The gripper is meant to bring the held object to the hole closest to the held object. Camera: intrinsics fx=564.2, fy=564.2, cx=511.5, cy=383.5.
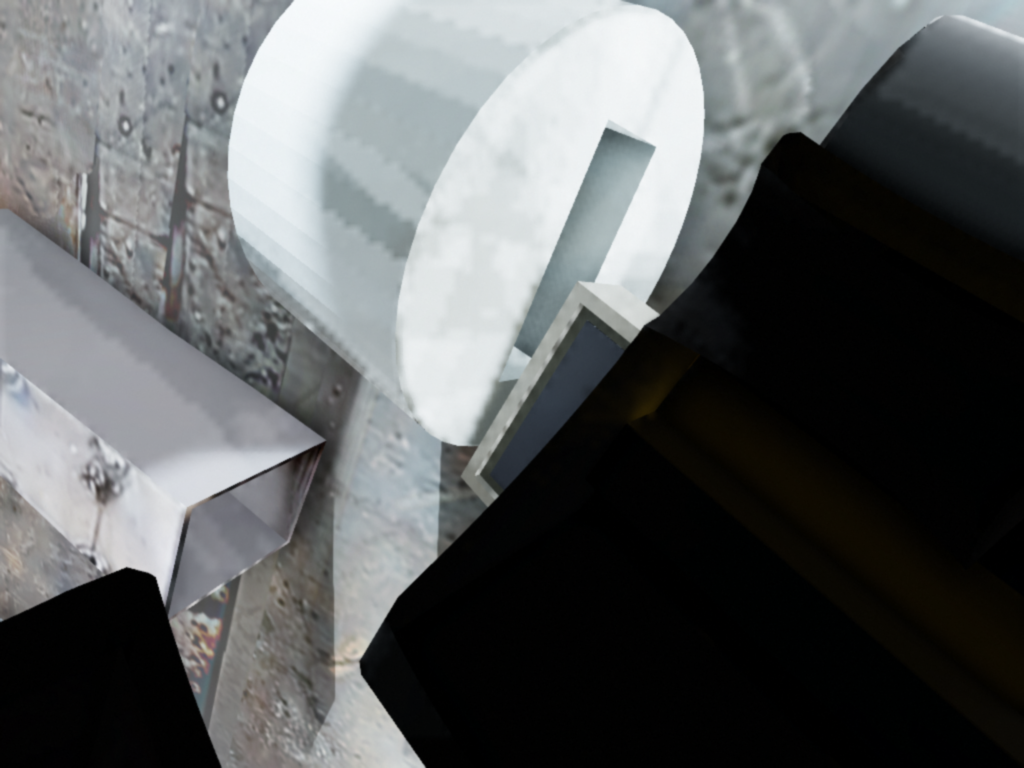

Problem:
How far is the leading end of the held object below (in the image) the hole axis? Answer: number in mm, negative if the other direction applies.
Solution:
20
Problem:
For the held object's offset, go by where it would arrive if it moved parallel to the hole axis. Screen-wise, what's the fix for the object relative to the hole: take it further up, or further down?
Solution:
Take it further up on the screen.
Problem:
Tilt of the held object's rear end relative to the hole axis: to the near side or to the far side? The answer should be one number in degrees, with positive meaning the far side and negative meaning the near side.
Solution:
1.9
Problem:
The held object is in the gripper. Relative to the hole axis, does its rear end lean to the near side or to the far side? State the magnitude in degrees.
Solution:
far side, 1.9°
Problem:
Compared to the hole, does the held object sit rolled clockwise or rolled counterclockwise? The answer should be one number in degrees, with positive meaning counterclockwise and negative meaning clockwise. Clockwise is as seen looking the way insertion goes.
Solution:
-0.4
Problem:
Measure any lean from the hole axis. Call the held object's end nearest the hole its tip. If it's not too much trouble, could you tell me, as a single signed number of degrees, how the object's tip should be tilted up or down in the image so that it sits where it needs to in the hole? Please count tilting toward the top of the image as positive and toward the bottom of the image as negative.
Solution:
-7.4°
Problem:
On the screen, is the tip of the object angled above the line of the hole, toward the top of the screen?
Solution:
Yes
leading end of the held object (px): (537,384)
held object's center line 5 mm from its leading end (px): (558,403)
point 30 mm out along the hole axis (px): (740,357)
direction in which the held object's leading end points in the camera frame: [-0.65, -0.63, 0.42]
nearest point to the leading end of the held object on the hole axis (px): (598,278)
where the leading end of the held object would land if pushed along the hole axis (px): (518,370)
